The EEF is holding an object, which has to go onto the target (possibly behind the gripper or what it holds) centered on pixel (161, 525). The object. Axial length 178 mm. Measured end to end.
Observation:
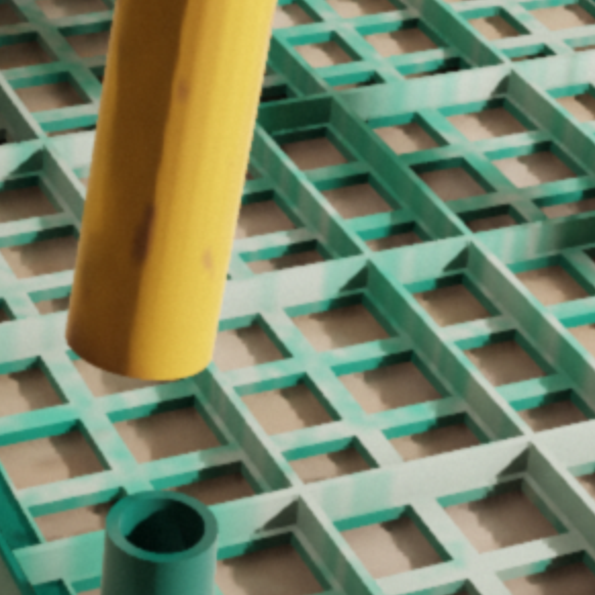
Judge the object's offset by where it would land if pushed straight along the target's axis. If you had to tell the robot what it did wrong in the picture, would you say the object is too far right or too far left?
I'd say it's too far left.
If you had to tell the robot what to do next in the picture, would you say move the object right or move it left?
I'd say move it right.
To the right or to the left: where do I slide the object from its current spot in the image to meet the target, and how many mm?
To the right, 5 mm
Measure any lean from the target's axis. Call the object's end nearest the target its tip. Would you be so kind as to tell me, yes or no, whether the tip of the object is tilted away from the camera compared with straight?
No
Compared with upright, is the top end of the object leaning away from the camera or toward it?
away
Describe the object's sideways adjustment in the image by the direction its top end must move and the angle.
Left, 5°
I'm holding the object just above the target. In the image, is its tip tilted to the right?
No
